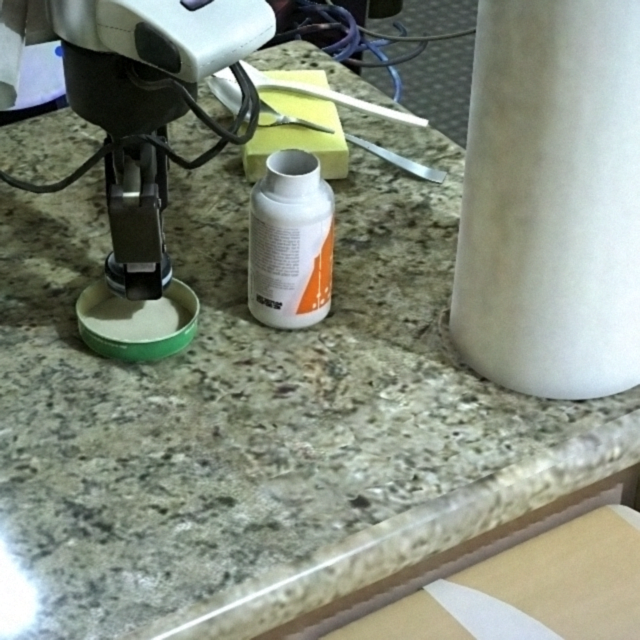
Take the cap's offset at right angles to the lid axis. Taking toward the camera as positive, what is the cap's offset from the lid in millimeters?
-22.3 mm
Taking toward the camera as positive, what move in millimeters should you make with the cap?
22.3 mm
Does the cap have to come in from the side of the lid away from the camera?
Yes
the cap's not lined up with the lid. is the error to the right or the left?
to the right
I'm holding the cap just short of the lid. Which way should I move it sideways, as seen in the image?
Left.
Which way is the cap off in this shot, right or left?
It's off to the right.
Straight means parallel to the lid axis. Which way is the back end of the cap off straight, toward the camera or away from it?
Toward the camera, by 4.0°.
